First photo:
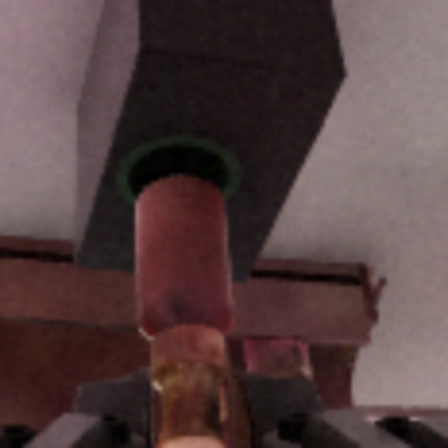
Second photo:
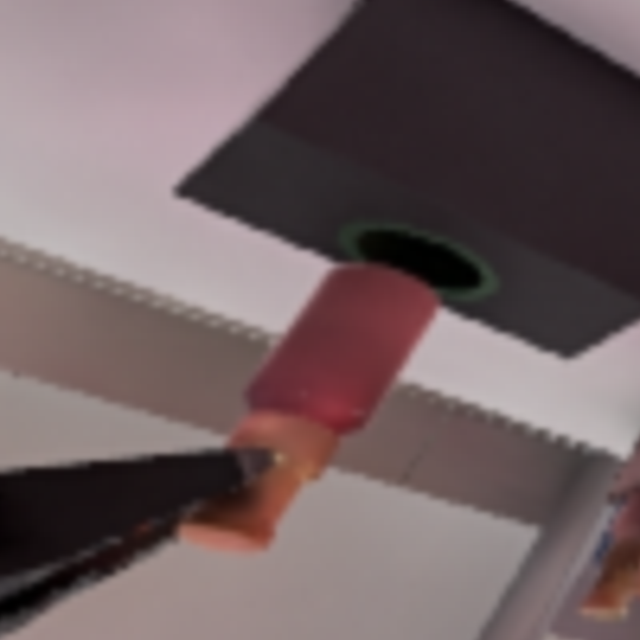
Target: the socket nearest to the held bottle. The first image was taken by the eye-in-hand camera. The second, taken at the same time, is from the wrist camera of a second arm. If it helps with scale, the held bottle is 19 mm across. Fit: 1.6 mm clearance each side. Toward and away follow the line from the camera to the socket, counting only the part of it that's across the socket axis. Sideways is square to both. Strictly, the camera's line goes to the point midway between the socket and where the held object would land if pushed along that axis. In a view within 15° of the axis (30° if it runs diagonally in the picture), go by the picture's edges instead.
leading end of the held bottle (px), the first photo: (179, 198)
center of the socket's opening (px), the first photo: (178, 178)
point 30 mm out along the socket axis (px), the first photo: (185, 293)
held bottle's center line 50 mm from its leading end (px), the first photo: (192, 412)
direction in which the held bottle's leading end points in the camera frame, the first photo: [-0.04, -0.78, 0.62]
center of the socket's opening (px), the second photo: (420, 261)
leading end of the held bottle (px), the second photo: (388, 284)
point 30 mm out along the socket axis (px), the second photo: (332, 378)
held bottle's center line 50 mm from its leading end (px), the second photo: (242, 501)
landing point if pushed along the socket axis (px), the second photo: (408, 257)
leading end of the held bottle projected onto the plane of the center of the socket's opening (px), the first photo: (178, 172)
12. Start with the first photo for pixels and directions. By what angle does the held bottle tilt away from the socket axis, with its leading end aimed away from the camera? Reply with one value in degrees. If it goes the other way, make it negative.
-3
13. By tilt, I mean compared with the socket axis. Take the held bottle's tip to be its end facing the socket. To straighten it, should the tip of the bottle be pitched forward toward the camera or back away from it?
The tip should be pitched back away from the camera.
